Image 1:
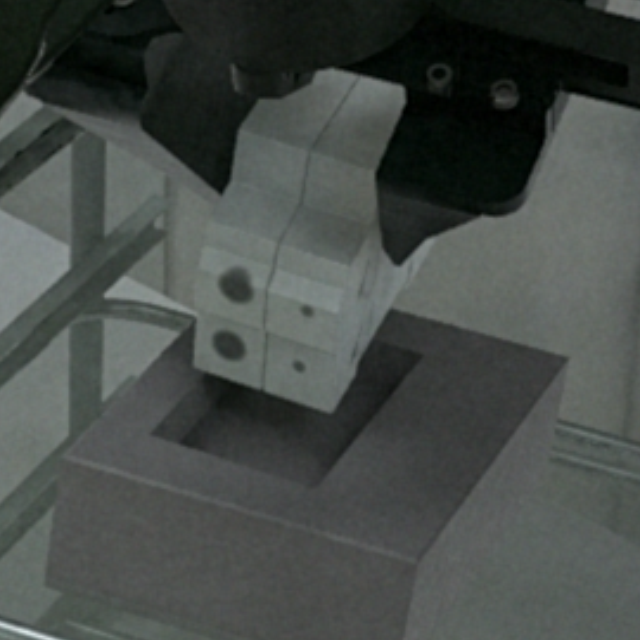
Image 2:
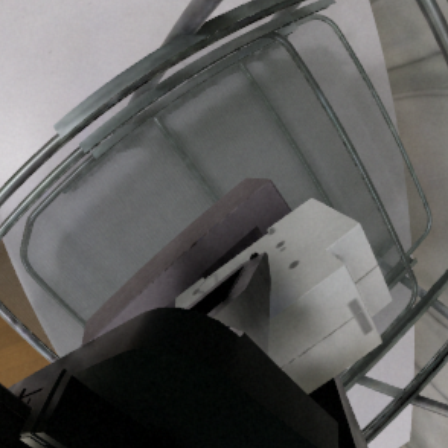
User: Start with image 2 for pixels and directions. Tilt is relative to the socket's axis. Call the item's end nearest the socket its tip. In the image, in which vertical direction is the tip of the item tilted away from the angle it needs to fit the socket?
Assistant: Up
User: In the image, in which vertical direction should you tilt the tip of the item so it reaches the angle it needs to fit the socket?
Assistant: Down
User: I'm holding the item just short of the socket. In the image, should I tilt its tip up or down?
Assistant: Down
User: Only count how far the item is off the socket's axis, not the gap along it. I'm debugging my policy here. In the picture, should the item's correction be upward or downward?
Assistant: Downward
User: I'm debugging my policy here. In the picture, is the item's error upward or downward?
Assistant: Upward
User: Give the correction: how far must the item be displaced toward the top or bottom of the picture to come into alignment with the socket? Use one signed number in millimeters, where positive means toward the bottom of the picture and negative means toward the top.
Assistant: +17.6 mm
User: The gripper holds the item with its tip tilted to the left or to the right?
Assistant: The tip is tilted to the right.
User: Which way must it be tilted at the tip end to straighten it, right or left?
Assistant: left
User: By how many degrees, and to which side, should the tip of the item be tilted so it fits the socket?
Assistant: 11° to the left
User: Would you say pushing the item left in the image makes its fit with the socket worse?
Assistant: No
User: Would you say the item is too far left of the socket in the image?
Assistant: No
